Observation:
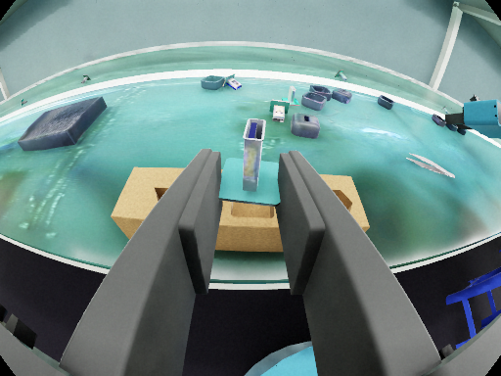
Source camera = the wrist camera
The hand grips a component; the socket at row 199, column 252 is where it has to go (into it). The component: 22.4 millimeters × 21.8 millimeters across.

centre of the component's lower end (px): (250, 183)
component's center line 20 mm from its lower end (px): (253, 136)
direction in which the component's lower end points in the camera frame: [-0.05, 0.71, 0.70]
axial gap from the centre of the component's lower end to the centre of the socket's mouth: 3.4 cm
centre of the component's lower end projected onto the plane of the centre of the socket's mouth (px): (246, 229)
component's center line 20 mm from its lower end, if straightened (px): (253, 138)

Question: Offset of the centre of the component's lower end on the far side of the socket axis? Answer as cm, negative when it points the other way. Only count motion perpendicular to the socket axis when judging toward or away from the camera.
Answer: -1.9

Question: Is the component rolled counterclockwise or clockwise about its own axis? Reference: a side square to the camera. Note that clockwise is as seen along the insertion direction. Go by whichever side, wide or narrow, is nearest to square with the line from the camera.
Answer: clockwise

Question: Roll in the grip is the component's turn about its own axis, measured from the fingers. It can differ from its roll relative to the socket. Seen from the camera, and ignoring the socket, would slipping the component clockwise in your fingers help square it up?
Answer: No

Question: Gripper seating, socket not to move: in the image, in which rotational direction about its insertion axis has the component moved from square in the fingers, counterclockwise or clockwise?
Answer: Clockwise

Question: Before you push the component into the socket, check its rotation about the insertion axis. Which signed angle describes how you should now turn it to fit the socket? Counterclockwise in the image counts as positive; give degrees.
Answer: +6°

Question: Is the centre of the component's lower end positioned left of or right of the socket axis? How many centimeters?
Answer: left, 0.2 cm

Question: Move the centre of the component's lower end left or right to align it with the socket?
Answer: right

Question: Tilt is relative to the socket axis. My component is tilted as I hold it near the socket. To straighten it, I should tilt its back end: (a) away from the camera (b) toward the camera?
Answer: b
